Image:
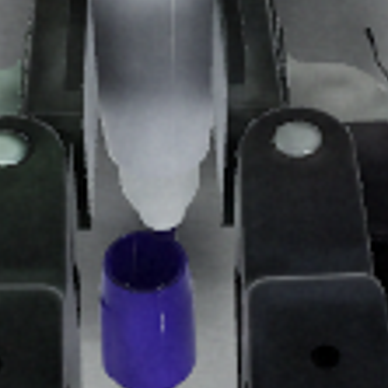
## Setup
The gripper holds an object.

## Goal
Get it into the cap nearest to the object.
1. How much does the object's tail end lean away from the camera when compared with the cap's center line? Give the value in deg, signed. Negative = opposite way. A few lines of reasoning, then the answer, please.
Leading end at (165, 236)
30 mm back along its center line: (159, 108)
If it were straight, that would be at (162, 105)
The difference has a component of 3.3 px towards the camera
At about 4.74 px/mm, that's 3.3 / 4.74 = 0.7 mm
Its tail end leans asin(0.7 / 30) = 1° that way, so its leading end points away from the camera
=> -1

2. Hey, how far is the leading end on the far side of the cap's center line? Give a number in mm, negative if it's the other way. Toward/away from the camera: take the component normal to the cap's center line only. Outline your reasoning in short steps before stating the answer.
Leading end at (165, 236), cap at (145, 261)
Gap along the axis ≈ 12.8 mm
Pushed straight in, it lands at (166, 283)
Its miss has a component of 23.1 px towards the camera
Scale that way ≈ 4.5 px/mm
Offset = 23.1 / 4.5 = 5.1 mm
=> -5.1
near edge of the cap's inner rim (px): (145, 289)
